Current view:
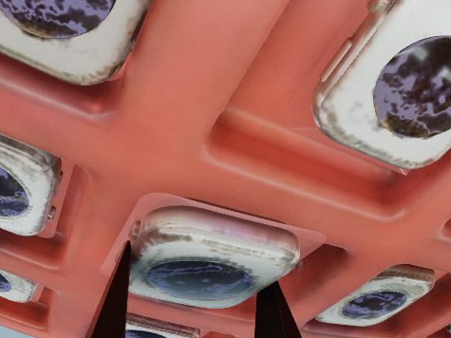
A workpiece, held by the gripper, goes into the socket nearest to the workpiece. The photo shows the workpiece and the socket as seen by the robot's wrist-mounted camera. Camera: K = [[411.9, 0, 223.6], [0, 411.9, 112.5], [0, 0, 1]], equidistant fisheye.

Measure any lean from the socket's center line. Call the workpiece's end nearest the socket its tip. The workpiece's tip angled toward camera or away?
toward
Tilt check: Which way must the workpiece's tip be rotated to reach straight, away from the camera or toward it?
The tip must be rotated 5.6° away from the camera.
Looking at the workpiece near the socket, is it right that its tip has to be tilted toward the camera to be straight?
No
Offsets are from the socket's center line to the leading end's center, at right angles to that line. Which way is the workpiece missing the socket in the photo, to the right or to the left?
It's missing it to the left.
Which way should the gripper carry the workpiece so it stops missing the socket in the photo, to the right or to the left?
It should carry it to the right.
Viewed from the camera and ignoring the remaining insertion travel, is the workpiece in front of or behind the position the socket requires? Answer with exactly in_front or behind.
in_front
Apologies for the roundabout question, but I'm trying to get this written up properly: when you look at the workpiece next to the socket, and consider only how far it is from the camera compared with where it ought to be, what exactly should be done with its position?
Move it farther from the camera
